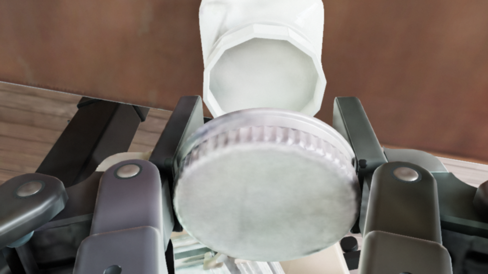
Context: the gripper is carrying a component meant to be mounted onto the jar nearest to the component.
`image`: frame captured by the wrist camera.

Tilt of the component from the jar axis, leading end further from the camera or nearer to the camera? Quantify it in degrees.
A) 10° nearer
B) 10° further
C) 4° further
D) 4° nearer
D
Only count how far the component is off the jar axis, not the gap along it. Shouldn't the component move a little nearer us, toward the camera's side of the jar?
Yes
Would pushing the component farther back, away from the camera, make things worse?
Yes
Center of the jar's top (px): (263,91)
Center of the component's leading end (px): (265,179)
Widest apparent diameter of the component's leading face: 183 px
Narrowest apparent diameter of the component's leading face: 127 px
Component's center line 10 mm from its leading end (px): (265,211)
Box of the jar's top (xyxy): [202, 32, 325, 139]
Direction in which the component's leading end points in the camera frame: [0.04, -0.66, 0.75]
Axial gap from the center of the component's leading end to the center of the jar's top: 36 mm
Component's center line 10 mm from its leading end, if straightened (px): (266,209)
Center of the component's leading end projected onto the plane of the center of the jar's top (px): (262,101)
